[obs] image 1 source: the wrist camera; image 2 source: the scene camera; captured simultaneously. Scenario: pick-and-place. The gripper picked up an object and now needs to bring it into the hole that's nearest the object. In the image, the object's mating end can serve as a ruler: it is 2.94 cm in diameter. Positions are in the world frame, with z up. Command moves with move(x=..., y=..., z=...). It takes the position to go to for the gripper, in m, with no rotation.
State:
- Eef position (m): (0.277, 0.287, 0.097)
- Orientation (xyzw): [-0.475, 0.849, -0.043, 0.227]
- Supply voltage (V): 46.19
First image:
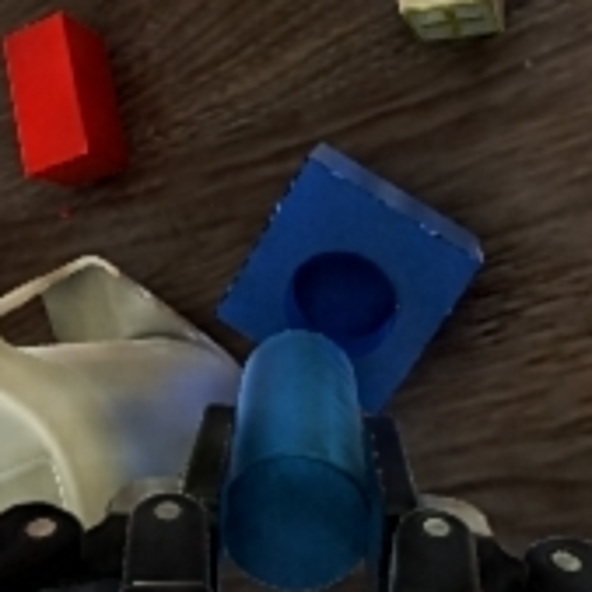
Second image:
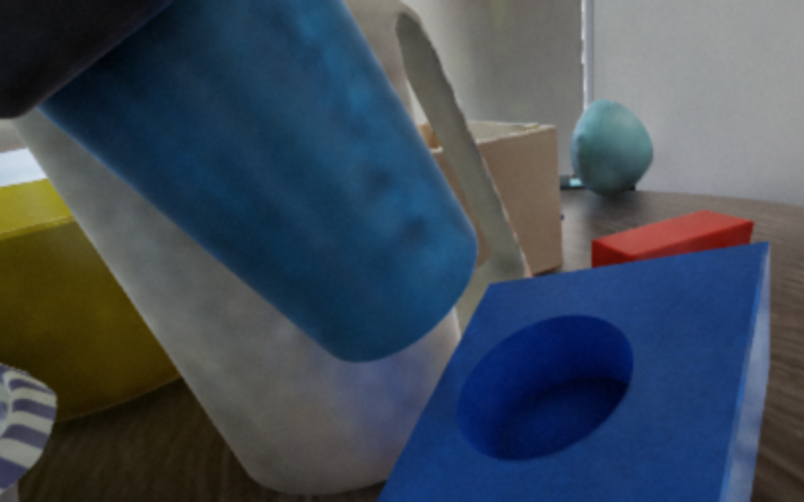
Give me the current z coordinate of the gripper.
0.097

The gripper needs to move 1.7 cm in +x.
move(x=0.294, y=0.287, z=0.097)
